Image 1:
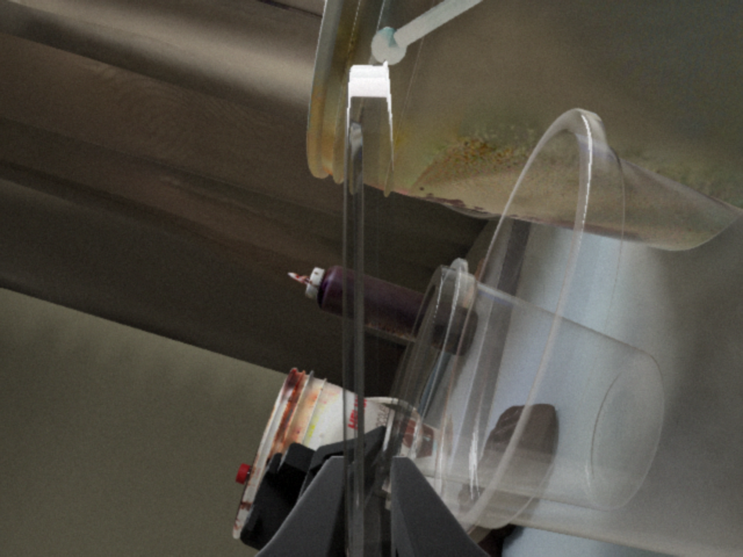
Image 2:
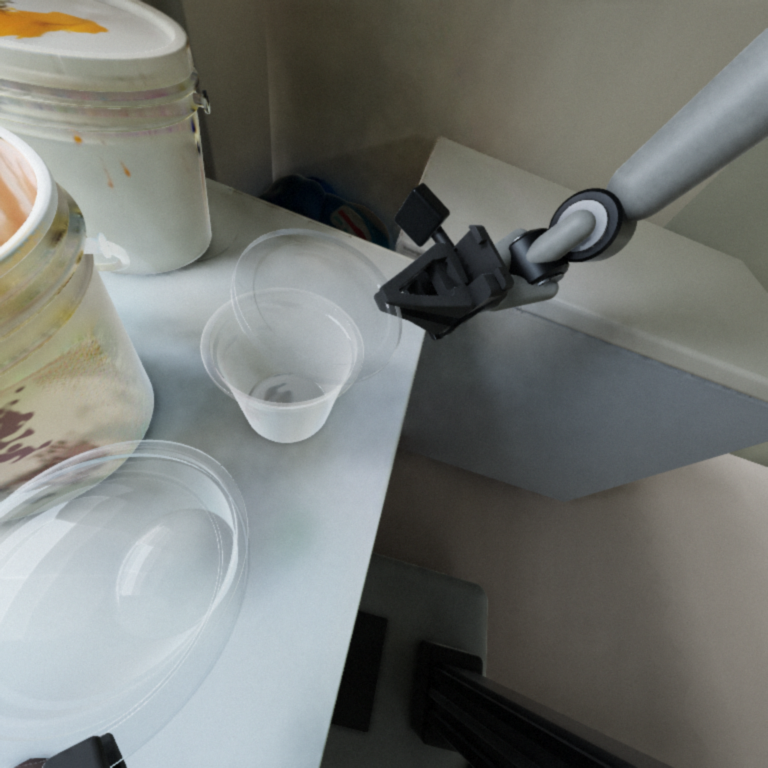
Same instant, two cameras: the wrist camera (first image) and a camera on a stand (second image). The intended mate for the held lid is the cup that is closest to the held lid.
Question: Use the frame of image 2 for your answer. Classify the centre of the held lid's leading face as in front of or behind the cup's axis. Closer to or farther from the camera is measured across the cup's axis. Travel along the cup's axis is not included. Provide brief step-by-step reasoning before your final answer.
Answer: Image 2: leading end at [326, 305], cup at [288, 340]
Image 1: leading end at [383, 338], cup at [497, 320]
Let g be the gap along the axis, d the offset away from image 2's camera, and s the offset to the right in image 2
s ≈ 25.9 mm
In image 2 it looks 27.0 mm out along the axis: 0.63 g + 0.77 d - 0.06 s = 27.0
In image 1 it looks 24.2 mm out along the axis: 0.98 g - 0.15 d - 0.12 s = 24.2
Solving: g = 29.8 mm, d = 12.7 mm
Answer: behind
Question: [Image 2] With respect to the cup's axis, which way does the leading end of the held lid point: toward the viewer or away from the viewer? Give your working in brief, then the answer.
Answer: Leading end at [326, 305]
10 mm back along its center line: [330, 297]
If it were straight, that would be at [327, 294]
The difference has a component of 1.7 px toward the viewer
At about 0.99 px/mm, that's 1.7 / 0.99 = 1.7 mm
Its tail end leans asin(1.7 / 10) = 10° that way, so its leading end points away from the viewer
Answer: away
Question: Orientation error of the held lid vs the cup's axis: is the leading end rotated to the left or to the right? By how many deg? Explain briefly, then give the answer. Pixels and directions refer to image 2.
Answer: Leading end at [326, 305]
10 mm back along its center line: [330, 297]
If it were straight, that would be at [327, 294]
The difference has a component of 3.4 px to the right
At about 1.44 px/mm, that's 3.4 / 1.44 = 2.4 mm
Its tail end leans asin(2.4 / 10) = 14° that way, so its leading end points to the left
Answer: 14 degrees left
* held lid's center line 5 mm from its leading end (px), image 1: [362, 338]
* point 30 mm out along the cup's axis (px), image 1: [393, 289]
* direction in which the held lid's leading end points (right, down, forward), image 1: [1.00, 0.00, 0.01]
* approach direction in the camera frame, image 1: [0.96, 0.29, -0.01]
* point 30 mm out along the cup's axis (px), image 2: [288, 313]
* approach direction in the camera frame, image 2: [-0.25, 0.53, 0.81]
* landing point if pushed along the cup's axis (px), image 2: [322, 331]
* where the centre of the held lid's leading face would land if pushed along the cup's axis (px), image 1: [503, 374]
